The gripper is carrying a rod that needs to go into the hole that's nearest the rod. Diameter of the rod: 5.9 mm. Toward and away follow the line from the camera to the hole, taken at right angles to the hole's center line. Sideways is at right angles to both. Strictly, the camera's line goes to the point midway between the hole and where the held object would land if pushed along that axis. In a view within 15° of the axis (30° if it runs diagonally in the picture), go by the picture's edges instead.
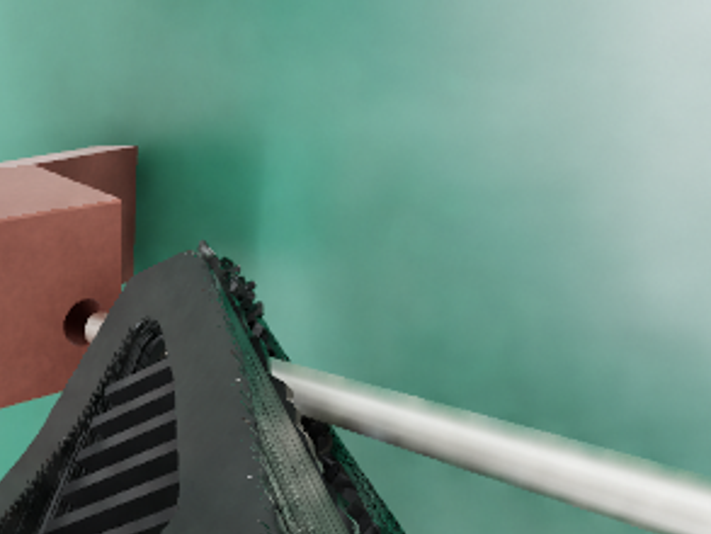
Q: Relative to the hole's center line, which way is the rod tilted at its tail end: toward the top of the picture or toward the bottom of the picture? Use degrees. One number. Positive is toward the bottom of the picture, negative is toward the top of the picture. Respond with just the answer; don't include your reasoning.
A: -8.4

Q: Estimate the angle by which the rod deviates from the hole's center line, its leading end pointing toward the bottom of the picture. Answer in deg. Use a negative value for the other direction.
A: 8.4
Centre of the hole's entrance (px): (84, 322)
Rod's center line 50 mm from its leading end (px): (305, 391)
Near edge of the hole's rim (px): (67, 311)
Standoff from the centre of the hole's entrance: 7 mm
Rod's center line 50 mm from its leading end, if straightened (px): (301, 456)
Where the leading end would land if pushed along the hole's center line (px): (77, 316)
